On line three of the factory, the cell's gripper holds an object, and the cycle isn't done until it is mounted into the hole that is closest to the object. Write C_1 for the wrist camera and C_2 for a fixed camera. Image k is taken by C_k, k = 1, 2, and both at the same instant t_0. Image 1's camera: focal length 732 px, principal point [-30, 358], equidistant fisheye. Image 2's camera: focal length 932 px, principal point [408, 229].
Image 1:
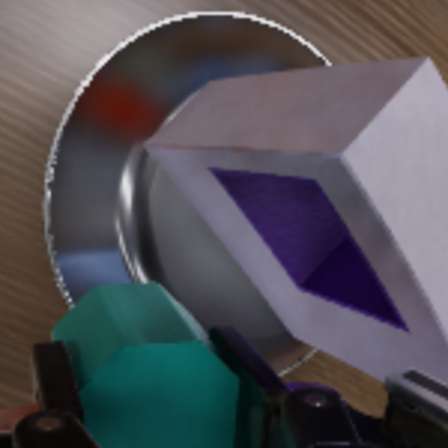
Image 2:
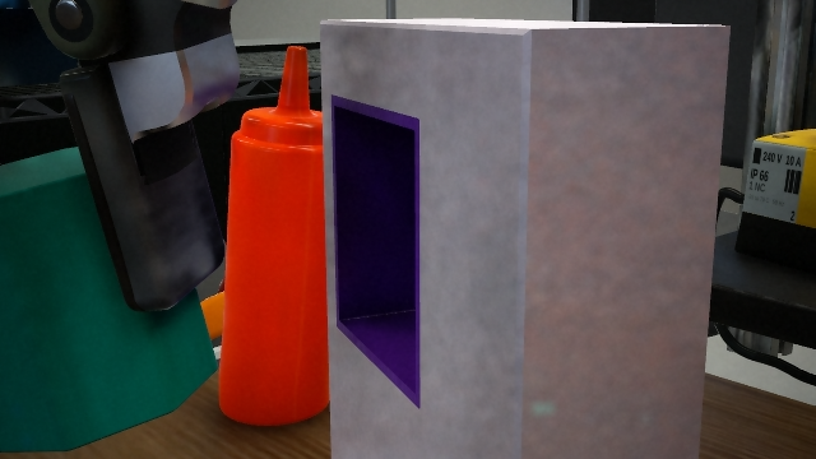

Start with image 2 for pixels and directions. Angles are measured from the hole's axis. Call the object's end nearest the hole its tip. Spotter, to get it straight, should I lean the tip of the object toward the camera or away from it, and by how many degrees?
Toward the camera, 2.3°
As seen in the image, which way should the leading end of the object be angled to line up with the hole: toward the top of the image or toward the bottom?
bottom
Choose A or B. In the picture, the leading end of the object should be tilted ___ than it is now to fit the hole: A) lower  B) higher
A
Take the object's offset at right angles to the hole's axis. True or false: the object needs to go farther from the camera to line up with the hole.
False
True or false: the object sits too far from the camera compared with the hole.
True
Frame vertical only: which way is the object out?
Toward the top
